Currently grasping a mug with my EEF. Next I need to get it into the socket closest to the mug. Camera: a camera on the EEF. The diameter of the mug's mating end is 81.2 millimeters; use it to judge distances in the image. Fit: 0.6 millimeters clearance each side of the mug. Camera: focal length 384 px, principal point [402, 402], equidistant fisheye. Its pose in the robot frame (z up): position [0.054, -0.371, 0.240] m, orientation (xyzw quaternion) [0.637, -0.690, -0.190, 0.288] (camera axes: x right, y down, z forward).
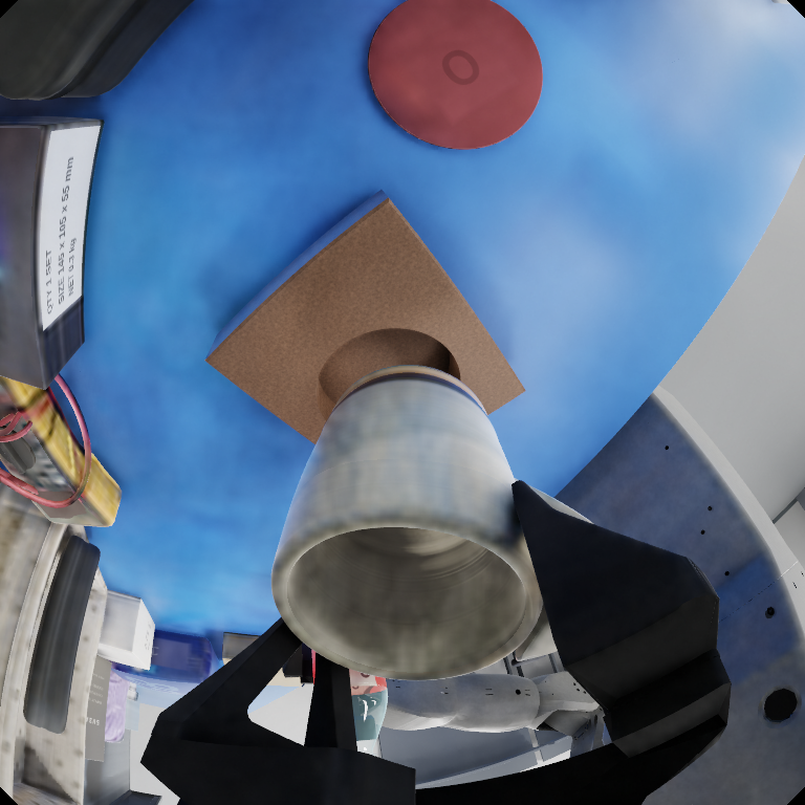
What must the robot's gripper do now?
Tilt the mug's rear end 7.5° to the right and 18.9° further from the camera, pivoting on its leading end. Move the mug 4.0 mm to the left and 1.0 mm nearer to the camera. Then slide it straight in.
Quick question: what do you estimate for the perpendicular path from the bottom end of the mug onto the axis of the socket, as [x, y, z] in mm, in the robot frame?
[0.5, 4.1, 0.0]
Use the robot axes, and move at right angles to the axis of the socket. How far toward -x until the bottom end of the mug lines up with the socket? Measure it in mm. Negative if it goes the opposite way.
-0.5
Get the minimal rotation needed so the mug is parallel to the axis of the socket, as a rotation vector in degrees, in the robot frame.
[10, -18, 0]
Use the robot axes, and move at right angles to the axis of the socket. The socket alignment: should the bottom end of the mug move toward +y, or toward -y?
+y
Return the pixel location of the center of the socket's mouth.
[389, 392]
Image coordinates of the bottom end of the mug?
[409, 444]
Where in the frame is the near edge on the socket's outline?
[375, 329]
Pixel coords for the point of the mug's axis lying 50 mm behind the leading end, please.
[406, 507]
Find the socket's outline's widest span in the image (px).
146 px
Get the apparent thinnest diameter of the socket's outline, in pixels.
114 px
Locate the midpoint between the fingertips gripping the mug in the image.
[416, 554]
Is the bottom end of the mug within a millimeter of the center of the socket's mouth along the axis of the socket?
no
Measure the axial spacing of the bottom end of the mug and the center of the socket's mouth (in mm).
40.9 mm
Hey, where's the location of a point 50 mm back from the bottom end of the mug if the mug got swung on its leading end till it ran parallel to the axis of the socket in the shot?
[429, 531]
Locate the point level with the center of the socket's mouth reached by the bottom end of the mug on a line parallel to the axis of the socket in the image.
[397, 392]
